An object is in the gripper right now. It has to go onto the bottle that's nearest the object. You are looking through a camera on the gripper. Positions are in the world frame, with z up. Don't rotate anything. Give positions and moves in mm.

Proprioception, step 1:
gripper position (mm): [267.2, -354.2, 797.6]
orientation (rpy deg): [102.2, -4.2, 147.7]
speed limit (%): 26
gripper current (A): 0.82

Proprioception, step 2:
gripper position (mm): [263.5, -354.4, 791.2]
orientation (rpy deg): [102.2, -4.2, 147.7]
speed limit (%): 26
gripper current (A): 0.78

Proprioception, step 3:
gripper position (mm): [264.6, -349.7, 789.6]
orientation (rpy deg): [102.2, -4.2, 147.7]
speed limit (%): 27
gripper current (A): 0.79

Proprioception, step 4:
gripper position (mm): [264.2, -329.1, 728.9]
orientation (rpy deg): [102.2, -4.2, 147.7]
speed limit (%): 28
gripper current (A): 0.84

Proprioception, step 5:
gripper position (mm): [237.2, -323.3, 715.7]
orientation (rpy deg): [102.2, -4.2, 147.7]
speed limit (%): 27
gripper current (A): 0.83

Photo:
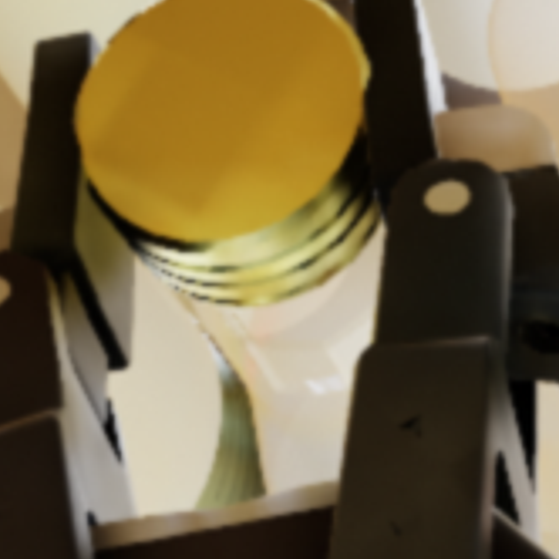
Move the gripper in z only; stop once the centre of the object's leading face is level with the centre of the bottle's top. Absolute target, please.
[237.2, -323.3, 693.1]

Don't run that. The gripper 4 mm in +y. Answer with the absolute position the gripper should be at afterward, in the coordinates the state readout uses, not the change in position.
[237.2, -319.3, 715.7]
